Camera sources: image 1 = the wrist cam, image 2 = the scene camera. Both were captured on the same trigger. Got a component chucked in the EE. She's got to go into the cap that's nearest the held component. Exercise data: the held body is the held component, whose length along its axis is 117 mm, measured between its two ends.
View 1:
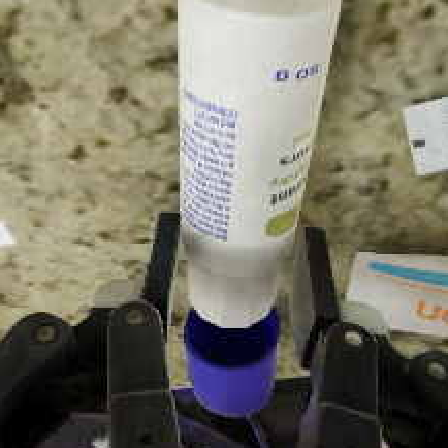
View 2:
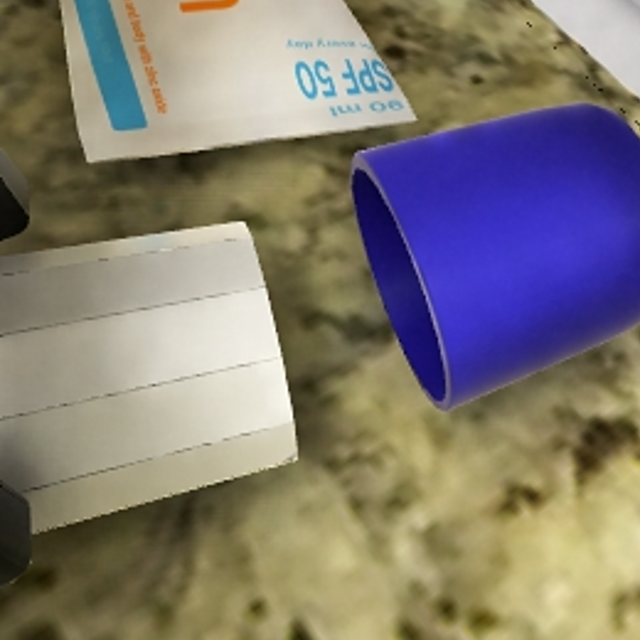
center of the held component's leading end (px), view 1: (231, 288)
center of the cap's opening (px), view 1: (232, 326)
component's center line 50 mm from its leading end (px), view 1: (241, 193)
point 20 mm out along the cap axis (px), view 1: (230, 291)
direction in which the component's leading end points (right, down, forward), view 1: [-0.05, 0.74, 0.67]
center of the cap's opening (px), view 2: (397, 287)
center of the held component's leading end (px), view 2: (270, 342)
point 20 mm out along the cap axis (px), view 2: (246, 337)
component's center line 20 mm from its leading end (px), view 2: (94, 381)
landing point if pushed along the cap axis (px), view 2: (398, 299)
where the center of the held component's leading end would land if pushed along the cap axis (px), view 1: (232, 319)
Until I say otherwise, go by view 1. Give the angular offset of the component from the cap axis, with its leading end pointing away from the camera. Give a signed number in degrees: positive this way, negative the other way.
6
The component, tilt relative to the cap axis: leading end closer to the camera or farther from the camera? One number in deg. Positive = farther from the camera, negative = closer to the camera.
6
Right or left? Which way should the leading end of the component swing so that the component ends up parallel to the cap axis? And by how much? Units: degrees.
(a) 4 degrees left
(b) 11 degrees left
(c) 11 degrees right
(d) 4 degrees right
d
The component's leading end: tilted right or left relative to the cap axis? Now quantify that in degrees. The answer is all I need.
left, 4 degrees
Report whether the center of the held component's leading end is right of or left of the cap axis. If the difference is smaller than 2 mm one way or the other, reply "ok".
ok
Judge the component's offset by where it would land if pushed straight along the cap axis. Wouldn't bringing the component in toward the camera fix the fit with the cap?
Yes
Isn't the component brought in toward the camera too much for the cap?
No
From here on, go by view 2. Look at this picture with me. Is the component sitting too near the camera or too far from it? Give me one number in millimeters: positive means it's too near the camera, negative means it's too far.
-3.0 mm
